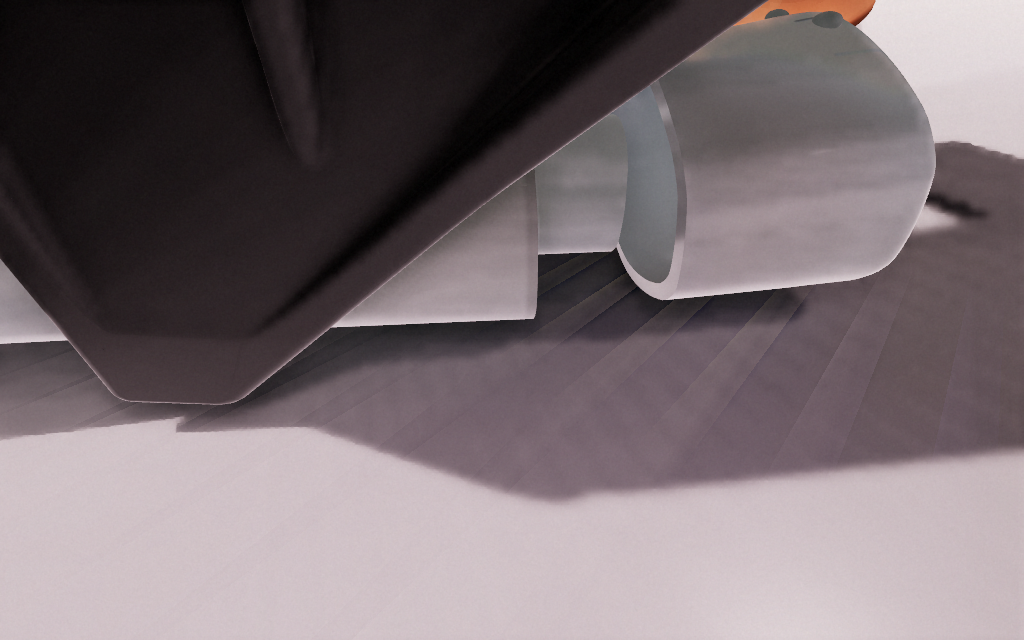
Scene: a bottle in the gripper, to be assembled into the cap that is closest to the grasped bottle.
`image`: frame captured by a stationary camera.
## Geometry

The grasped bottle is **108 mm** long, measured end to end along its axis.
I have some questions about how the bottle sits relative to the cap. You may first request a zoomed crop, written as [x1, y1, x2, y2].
[390, 0, 840, 450]
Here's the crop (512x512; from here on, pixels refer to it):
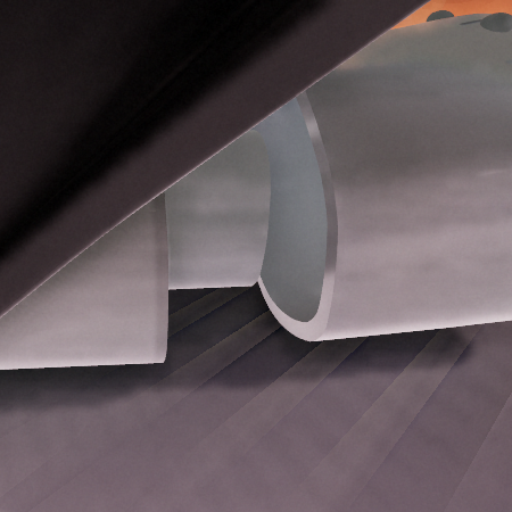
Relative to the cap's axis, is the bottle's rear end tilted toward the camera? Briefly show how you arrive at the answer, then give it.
If it were straight, the bottle would be seen about 78° from end-on
It's seen about 74° from end-on
Its rear end leans 78 - 74 = 4° toward the camera, so its leading end points away from the camera
So: yes
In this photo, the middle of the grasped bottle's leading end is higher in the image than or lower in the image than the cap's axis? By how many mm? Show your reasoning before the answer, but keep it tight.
Leading end at (250, 211), cap at (270, 190)
Gap along the axis ≈ 2.2 mm
Pushed straight in, it lands at (268, 209)
Its miss has a component of 18.2 px down in the image
Scale that way ≈ 8.66 px/mm
Offset = 18.2 / 8.66 = 2.1 mm
So: lower, 2.1 mm
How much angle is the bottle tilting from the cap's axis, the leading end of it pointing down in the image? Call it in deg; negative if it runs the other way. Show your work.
Leading end at (250, 211)
10 mm back along its center line: (168, 214)
If it were straight, that would be at (168, 221)
The difference has a component of 7.1 px up in the image
At about 8.49 px/mm, that's 7.1 / 8.49 = 0.8 mm
Its rear end leans asin(0.8 / 10) = 5° that way, so its leading end points down in the image
So: 5
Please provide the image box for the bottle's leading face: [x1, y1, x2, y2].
[232, 130, 273, 286]
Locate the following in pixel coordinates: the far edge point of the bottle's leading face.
(232, 212)
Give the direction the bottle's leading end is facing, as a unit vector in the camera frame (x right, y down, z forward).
[1.00, -0.05, 0.05]
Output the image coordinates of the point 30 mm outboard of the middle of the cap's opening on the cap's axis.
(21, 222)
